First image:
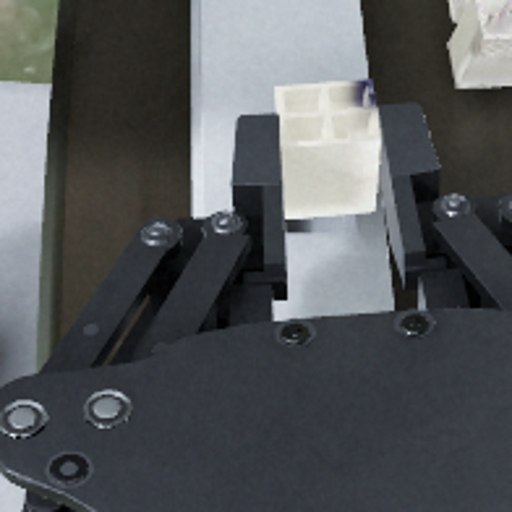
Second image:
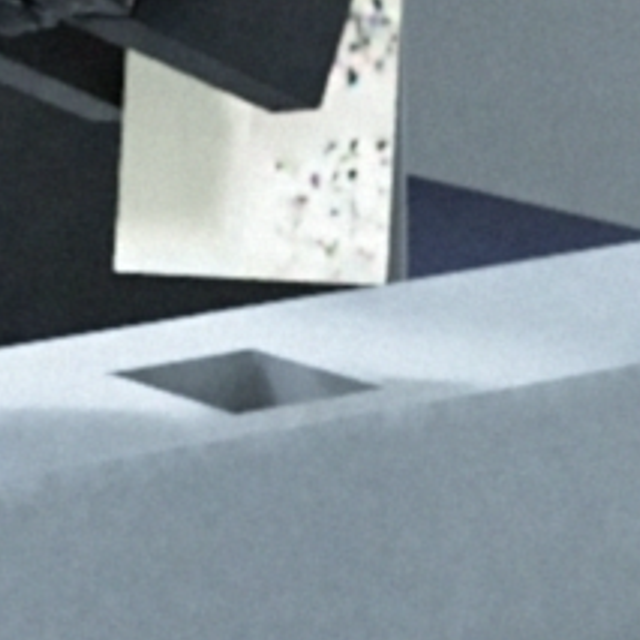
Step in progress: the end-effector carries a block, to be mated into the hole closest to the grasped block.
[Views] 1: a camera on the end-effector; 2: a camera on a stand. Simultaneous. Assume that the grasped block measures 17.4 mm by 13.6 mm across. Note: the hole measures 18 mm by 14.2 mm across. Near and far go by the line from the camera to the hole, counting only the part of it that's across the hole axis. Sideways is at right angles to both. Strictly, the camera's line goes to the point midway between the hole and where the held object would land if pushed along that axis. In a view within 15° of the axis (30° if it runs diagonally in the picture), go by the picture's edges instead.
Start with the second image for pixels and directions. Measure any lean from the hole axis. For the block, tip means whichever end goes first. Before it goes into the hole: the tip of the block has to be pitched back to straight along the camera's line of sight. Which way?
Away from the lens

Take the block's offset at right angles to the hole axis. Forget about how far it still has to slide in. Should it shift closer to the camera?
No

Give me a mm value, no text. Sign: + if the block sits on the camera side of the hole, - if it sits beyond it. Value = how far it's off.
1.6

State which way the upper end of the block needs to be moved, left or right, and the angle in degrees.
Left, 4 degrees

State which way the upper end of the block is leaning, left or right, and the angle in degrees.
Right, 4 degrees

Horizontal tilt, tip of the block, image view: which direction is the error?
Left
